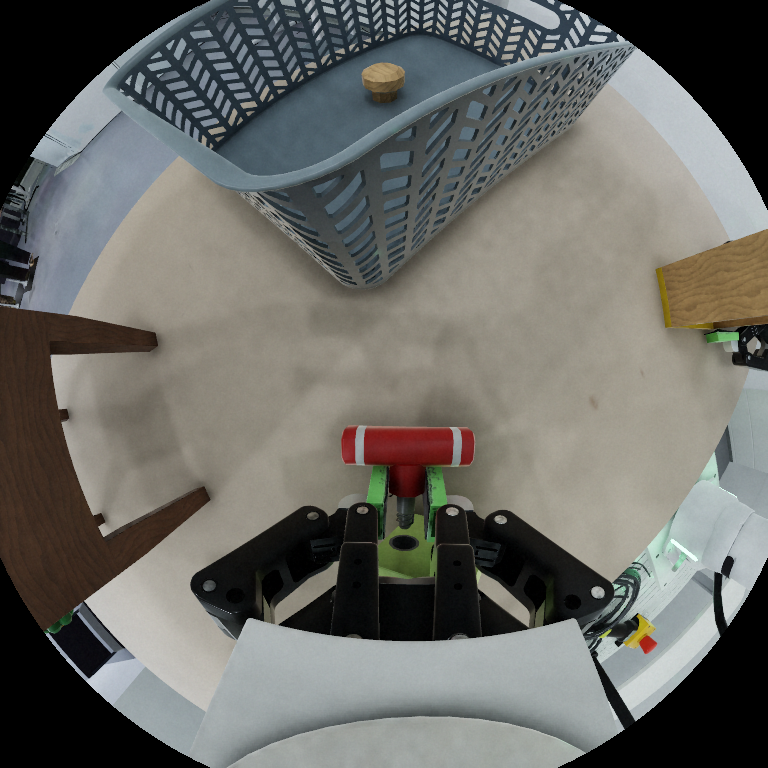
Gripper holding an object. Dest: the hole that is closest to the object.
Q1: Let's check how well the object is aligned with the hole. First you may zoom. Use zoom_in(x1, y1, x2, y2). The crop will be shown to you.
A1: zoom_in(350, 440, 480, 570)
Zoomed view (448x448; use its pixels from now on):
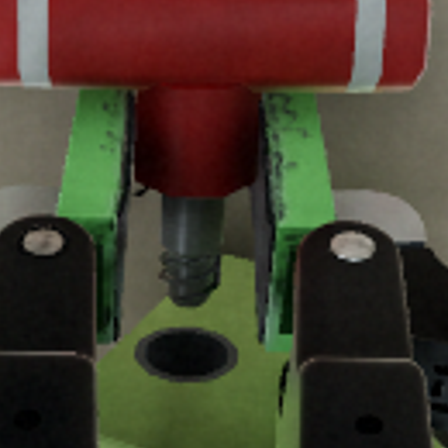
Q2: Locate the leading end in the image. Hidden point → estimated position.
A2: (188,301)
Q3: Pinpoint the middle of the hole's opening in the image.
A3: (186,353)
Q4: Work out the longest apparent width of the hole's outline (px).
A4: 84 px
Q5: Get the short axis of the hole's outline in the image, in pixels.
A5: 45 px
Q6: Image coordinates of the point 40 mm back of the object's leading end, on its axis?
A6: (198,67)
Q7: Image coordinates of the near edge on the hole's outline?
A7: (185,377)
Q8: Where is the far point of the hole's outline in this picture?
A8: (187,331)
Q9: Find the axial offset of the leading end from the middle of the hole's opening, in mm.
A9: 9.2 mm
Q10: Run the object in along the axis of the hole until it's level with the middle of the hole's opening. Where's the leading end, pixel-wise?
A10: (185,347)
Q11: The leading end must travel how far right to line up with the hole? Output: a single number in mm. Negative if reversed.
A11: 0.2
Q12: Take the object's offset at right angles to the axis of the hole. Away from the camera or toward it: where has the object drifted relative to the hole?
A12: Away from it
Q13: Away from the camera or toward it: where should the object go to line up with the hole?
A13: Toward it
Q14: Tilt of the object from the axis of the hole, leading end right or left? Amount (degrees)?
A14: Right, 0.6°
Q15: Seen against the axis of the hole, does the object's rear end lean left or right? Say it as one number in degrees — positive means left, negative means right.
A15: 0.6
